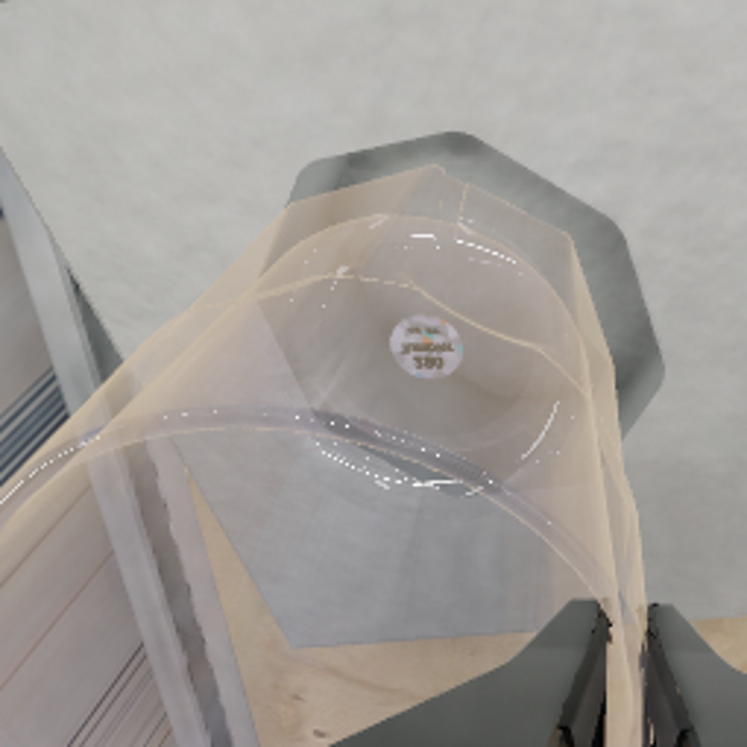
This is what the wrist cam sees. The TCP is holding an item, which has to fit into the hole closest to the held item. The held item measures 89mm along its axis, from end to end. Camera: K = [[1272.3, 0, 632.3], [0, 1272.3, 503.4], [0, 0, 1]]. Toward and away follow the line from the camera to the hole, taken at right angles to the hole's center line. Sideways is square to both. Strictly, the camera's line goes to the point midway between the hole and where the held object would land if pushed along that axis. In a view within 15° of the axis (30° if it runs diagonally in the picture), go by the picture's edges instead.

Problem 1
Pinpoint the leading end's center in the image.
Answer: (429, 338)
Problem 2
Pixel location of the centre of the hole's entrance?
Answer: (457, 333)
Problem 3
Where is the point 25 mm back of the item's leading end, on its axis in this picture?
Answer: (404, 415)
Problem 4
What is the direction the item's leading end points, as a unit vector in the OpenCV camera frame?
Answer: [0.04, -0.59, 0.80]
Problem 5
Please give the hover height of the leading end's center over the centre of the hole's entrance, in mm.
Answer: 8
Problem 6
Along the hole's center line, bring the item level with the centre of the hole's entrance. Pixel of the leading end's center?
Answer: (444, 315)
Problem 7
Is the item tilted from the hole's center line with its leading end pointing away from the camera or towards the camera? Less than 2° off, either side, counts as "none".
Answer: Away
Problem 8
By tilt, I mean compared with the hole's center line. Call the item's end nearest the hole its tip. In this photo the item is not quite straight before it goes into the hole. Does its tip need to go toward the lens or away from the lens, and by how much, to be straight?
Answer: Toward the lens, 7°
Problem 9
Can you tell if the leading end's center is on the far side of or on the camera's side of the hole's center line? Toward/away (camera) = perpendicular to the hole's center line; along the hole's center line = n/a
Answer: Camera's side
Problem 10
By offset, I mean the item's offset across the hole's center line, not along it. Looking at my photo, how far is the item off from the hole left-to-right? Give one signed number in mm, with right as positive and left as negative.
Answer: -4 mm
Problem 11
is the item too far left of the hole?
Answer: yes
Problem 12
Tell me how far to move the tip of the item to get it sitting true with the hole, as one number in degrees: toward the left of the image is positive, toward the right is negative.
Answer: -7°
